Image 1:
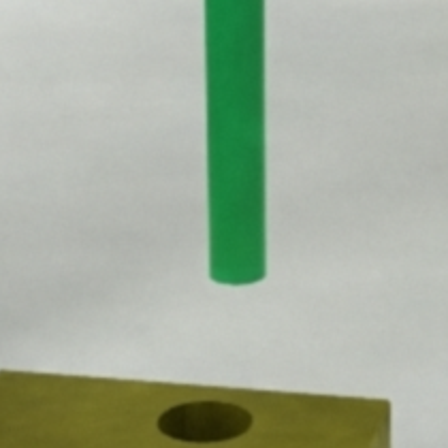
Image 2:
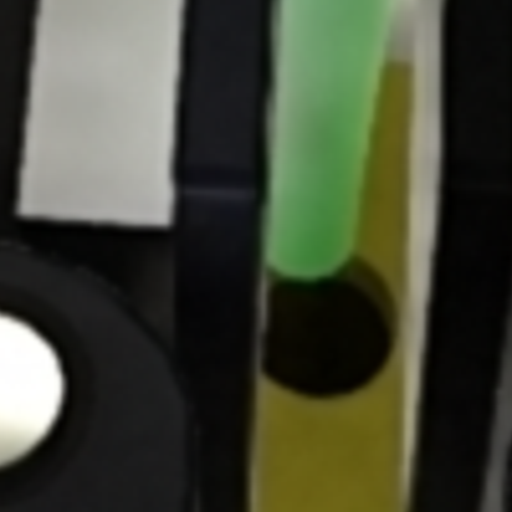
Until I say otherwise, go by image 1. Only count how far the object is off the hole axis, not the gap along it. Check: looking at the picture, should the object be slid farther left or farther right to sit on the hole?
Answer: Farther left

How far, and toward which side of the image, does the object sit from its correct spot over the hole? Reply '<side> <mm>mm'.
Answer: right 5mm

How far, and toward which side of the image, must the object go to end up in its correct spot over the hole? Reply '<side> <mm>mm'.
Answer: left 5mm

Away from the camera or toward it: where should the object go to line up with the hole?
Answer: Toward it
